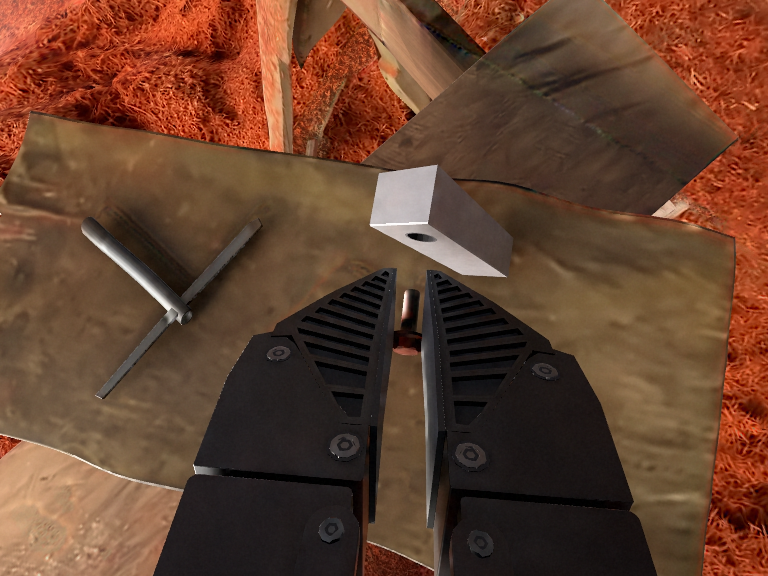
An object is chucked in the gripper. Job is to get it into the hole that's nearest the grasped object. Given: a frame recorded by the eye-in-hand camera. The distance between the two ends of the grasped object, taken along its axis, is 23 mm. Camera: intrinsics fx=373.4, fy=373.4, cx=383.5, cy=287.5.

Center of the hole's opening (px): [421, 237]
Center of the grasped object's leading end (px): [412, 291]
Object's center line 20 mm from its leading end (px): [408, 345]
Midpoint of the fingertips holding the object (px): [409, 309]
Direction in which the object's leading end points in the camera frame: [0.11, -0.89, 0.43]
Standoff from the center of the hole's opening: 18 mm
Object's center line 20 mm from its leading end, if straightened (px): [403, 347]
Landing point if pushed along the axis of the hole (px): [420, 243]
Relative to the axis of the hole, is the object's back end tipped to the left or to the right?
Right
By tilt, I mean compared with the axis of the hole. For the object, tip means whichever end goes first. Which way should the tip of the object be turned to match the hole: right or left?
Right
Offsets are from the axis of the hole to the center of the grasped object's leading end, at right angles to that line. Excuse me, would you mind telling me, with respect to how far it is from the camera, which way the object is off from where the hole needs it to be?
Too far from the camera
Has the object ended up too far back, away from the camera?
Yes
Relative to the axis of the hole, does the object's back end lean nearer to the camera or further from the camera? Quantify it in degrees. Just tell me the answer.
Nearer, 19.1°
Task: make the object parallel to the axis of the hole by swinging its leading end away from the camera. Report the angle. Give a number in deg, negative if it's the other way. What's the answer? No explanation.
-19.1
